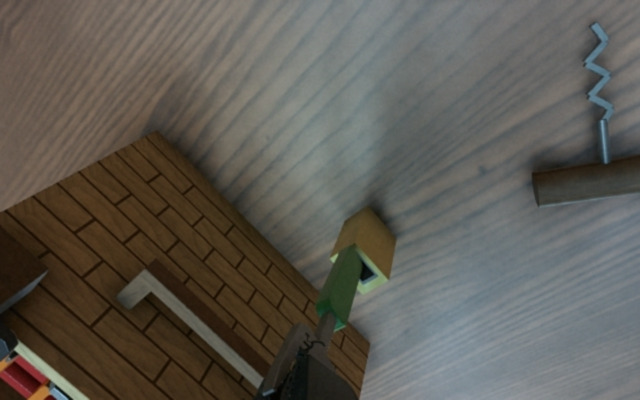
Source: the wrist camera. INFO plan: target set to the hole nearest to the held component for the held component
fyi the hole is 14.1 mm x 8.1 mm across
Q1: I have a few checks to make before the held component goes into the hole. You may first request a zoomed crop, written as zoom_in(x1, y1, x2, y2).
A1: zoom_in(290, 200, 450, 360)
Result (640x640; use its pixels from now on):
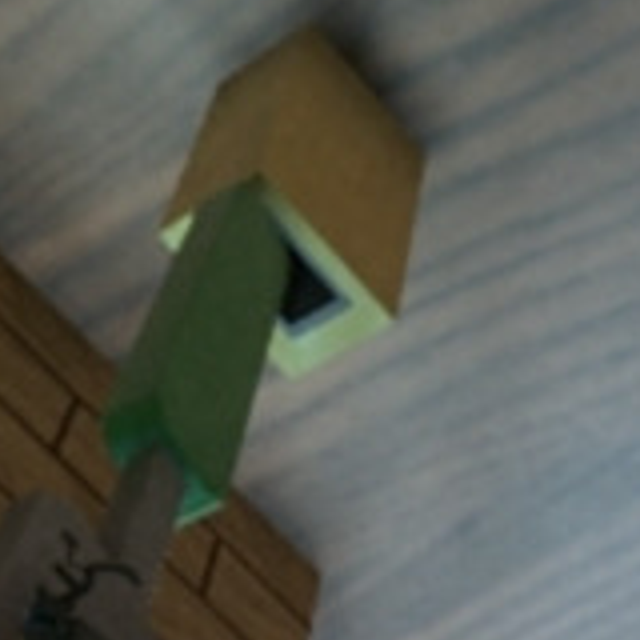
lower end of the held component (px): (248, 227)
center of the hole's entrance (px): (278, 272)
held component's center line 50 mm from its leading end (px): (180, 411)
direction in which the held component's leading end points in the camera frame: [0.19, -0.21, 0.96]
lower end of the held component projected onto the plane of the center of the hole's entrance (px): (256, 202)
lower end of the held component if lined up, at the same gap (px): (270, 298)

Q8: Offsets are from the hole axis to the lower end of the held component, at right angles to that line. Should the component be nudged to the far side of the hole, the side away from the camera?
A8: Yes

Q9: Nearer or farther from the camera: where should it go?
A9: farther

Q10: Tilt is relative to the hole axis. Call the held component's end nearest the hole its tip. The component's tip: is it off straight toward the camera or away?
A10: Away, by 13.8°.

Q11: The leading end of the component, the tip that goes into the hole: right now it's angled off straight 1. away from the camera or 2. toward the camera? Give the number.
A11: 1

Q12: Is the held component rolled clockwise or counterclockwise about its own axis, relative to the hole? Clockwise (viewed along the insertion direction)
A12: clockwise

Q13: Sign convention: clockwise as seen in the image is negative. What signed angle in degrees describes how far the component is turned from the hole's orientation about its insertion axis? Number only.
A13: -7.6
